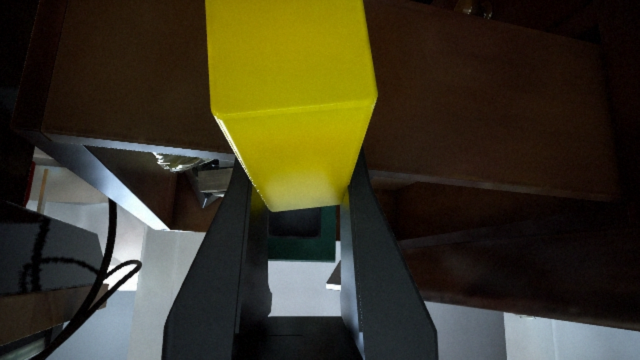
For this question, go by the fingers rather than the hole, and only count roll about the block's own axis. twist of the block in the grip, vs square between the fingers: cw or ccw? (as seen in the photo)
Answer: ccw
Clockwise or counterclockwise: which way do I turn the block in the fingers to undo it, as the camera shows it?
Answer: clockwise
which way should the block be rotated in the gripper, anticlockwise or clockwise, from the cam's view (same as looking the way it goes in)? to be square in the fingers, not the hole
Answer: clockwise
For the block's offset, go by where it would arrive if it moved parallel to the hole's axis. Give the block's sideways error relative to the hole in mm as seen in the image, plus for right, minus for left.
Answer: +11.8 mm
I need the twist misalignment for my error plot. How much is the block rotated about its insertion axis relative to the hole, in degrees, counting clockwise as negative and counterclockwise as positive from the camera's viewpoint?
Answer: 8.3°
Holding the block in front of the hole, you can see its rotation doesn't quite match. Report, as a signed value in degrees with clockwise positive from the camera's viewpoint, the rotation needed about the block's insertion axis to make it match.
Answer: +8.3 degrees
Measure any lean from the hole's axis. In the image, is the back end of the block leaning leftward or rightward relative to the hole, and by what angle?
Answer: Rightward, 3.3°
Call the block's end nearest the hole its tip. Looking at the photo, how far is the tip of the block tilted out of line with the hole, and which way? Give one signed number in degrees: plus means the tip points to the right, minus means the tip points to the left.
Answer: -3.3°
